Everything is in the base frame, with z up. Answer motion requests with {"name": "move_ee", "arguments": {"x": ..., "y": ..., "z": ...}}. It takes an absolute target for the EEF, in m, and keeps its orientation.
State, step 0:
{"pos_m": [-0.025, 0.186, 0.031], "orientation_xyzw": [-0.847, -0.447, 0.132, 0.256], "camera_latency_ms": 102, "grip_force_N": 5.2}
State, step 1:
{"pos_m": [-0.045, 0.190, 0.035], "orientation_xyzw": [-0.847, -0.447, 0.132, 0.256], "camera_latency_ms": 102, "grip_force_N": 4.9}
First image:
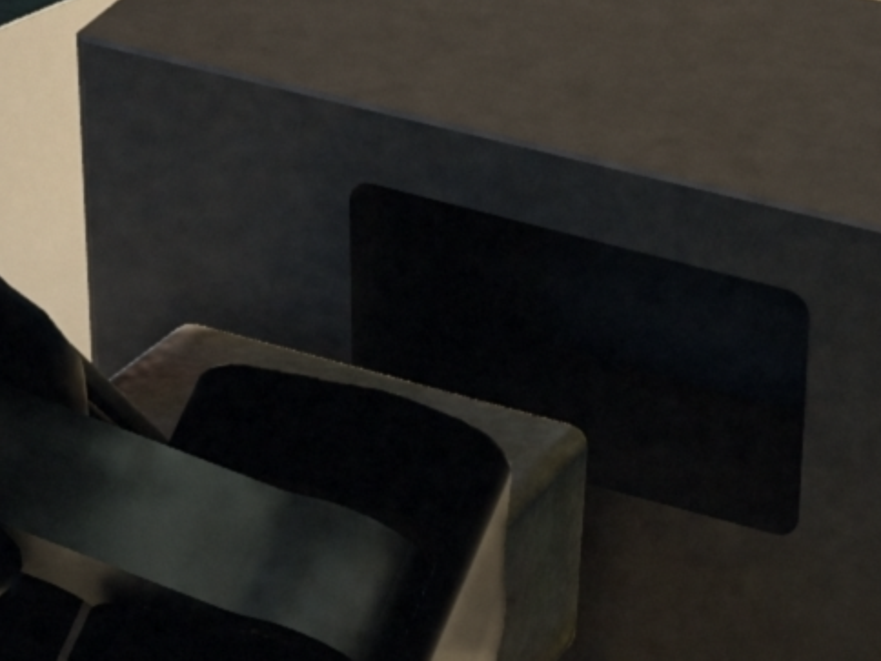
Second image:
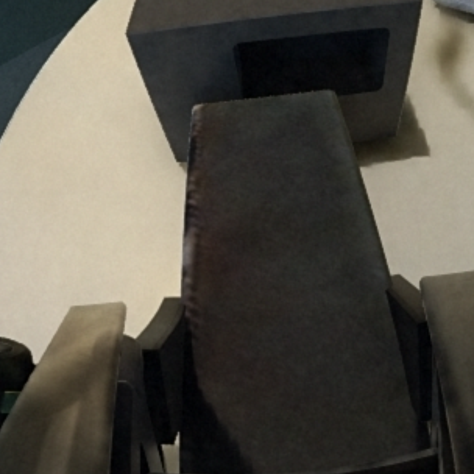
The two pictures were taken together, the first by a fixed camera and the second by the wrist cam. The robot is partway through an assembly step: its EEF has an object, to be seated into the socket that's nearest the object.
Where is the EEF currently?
[-0.045, 0.190, 0.035]
